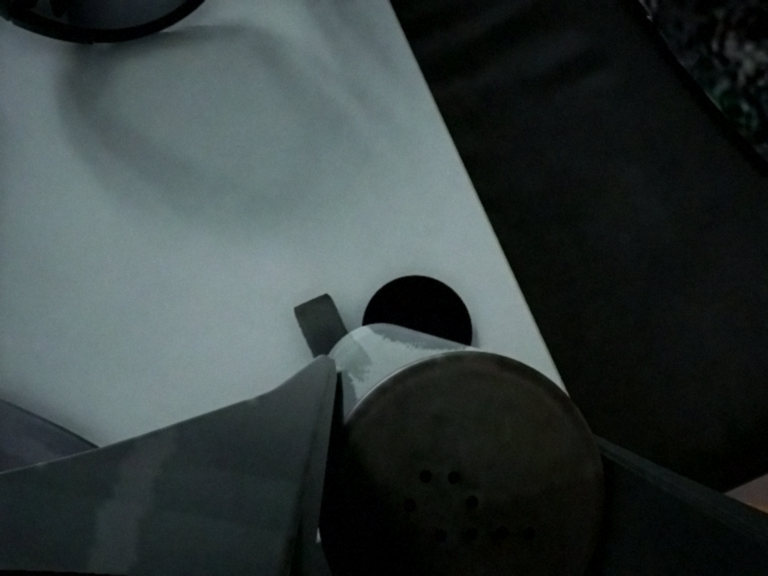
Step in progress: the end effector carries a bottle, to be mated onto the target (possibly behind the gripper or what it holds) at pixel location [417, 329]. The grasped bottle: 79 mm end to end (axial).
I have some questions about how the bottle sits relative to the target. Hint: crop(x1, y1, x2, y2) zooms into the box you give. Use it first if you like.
crop(190, 100, 610, 520)
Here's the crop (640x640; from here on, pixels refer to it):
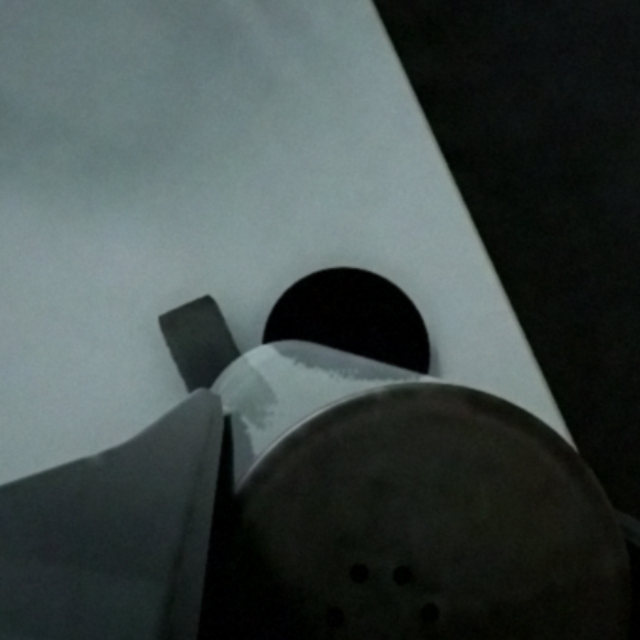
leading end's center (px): (291, 432)
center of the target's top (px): (347, 348)
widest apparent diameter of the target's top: 172 px
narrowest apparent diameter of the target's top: 164 px
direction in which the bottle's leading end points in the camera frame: [-0.12, 0.03, 0.99]
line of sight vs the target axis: 14°
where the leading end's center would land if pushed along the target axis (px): (286, 435)
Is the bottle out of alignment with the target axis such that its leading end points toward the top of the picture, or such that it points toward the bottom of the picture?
up
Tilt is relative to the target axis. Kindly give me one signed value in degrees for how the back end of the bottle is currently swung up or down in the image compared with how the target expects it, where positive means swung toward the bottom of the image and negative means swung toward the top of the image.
+12°
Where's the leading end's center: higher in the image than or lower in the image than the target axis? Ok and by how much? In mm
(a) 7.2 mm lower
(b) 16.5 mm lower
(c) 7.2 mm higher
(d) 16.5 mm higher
b
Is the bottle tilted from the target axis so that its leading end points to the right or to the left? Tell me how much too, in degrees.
left, 1°
